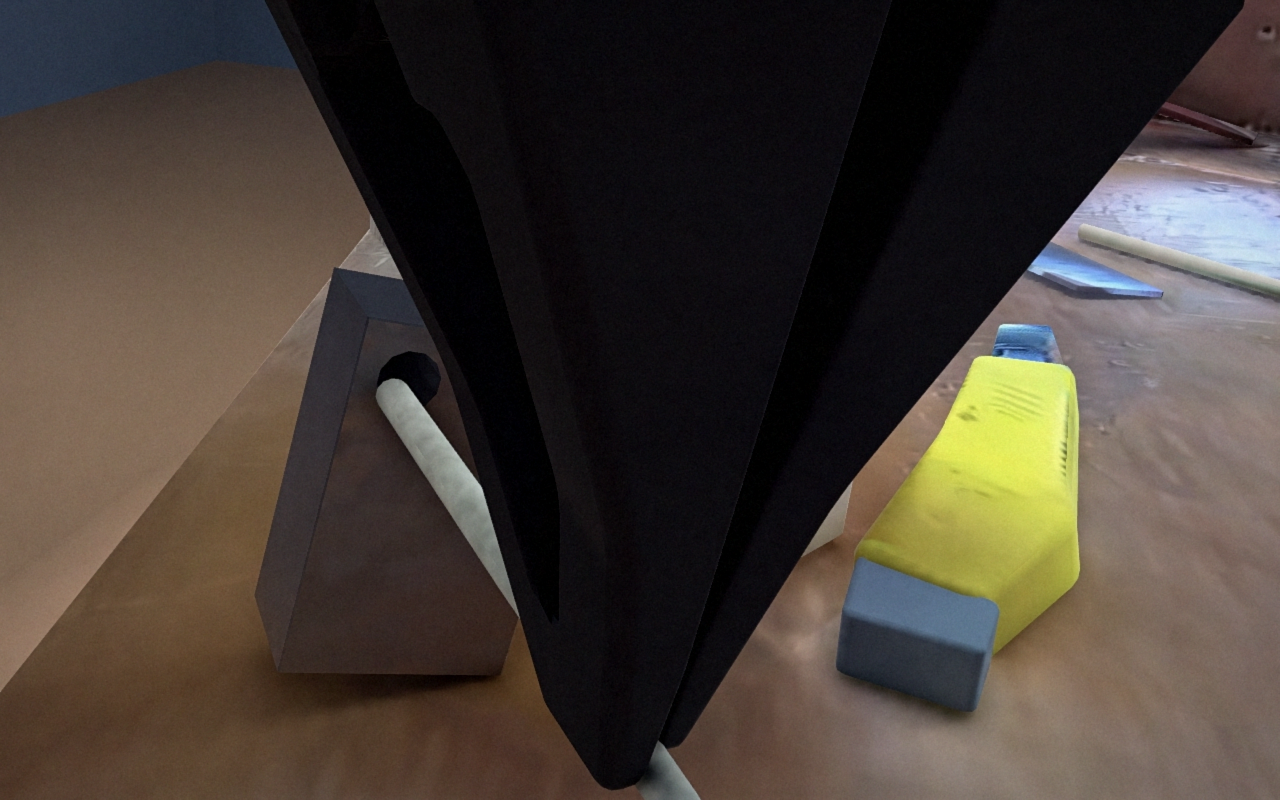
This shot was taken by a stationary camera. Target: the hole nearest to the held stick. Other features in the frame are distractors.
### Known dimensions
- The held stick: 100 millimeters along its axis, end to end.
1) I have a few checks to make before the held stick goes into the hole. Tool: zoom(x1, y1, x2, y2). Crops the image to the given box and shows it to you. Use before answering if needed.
zoom(290, 320, 460, 490)
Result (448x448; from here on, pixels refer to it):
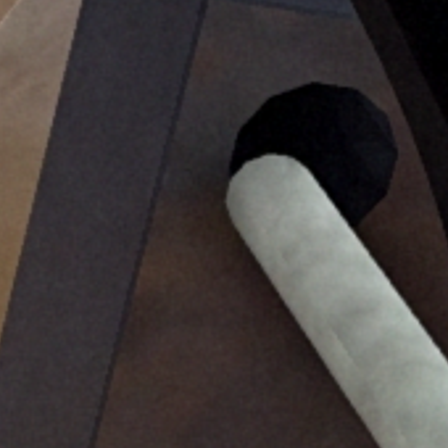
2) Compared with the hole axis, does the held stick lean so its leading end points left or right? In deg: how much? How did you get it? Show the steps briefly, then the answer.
Leading end at (269, 195)
20 mm back along its center line: (381, 356)
If it were straight, that would be at (374, 360)
The difference has a component of 7.5 px right
At about 20.58 px/mm, that's 7.5 / 20.58 = 0.4 mm
Its back end leans asin(0.4 / 20) = 1° that way, so its leading end points left
=> Left, 1°
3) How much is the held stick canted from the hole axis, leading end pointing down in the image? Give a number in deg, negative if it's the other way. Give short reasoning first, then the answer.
Leading end at (269, 195)
20 mm back along its center line: (381, 356)
If it were straight, that would be at (374, 360)
The difference has a component of 2.1 px up in the image
At about 18.27 px/mm, that's 2.1 / 18.27 = 0.1 mm
Its back end leans asin(0.1 / 20) = 0° that way
=> 0
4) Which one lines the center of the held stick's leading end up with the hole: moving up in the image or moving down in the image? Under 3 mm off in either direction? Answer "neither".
neither
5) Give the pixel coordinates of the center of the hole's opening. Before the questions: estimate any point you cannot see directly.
(314, 162)
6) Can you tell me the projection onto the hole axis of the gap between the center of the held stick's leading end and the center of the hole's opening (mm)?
1.3 mm
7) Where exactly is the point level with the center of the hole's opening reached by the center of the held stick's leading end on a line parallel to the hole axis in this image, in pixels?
(263, 185)
